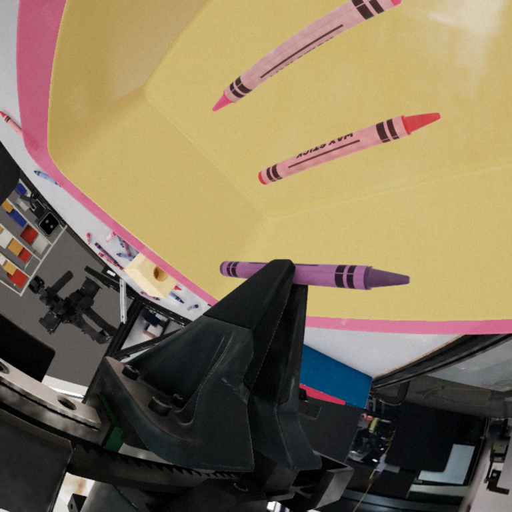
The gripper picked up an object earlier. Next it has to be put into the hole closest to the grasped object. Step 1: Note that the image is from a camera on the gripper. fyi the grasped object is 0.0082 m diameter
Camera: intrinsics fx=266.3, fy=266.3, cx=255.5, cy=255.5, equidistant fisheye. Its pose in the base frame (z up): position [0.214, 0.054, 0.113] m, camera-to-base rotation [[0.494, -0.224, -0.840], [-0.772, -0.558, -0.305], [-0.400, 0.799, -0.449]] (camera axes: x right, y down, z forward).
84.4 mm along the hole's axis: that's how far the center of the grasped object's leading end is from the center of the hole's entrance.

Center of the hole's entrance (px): (161, 272)
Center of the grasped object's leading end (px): (225, 268)
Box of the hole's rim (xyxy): [153, 264, 168, 281]
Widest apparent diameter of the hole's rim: 17 px
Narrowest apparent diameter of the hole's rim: 15 px
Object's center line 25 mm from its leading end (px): (257, 270)
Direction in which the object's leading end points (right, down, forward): [-0.68, -0.01, 0.73]
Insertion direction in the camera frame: [-0.67, 0.07, 0.73]
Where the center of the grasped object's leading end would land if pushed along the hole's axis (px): (163, 272)
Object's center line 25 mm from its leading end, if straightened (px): (257, 266)
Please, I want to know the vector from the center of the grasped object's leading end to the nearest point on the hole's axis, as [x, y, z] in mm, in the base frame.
[0.4, 1.4, 1.6]
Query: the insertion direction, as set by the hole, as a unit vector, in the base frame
[-0.97, 0.26, 0.00]
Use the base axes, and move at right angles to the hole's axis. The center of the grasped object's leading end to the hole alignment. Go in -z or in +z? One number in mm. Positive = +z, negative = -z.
1.6
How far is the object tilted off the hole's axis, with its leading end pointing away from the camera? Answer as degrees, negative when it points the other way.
0
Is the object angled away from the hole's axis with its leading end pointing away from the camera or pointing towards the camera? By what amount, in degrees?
0°
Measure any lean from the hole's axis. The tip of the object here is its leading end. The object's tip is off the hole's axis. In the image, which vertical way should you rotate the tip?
Down
